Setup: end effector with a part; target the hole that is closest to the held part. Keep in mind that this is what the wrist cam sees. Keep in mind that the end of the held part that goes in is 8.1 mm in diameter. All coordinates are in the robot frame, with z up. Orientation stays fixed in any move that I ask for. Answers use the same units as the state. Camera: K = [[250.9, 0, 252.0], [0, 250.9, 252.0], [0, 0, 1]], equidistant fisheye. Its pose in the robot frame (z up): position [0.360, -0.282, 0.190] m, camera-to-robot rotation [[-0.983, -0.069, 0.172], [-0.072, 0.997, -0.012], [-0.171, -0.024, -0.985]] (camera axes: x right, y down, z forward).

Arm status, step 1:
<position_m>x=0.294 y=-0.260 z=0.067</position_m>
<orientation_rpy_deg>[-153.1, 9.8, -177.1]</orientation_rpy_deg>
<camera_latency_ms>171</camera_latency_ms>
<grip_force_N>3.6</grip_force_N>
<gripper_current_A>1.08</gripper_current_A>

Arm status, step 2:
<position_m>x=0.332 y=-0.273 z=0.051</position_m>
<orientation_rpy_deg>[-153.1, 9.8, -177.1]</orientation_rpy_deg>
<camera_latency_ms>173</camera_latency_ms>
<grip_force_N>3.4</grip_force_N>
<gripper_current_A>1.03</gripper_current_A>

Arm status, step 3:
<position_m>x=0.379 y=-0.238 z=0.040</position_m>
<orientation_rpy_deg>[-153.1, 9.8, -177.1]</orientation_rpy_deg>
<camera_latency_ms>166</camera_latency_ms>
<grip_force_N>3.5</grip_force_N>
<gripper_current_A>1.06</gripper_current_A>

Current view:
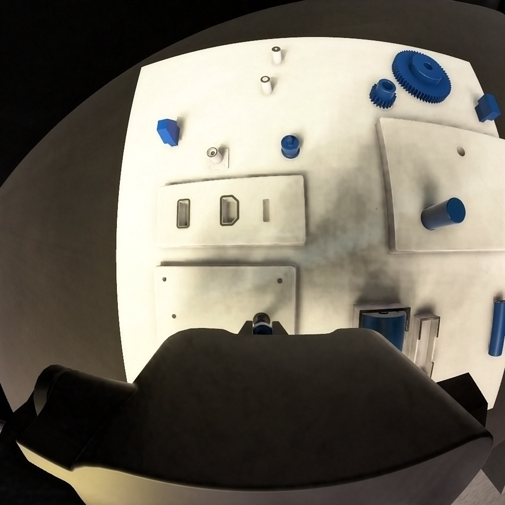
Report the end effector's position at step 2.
x=0.332 y=-0.273 z=0.051
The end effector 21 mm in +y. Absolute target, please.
x=0.379 y=-0.217 z=0.040
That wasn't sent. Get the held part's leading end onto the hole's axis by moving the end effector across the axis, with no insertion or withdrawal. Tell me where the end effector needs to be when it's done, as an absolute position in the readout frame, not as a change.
x=0.379 y=-0.240 z=0.040
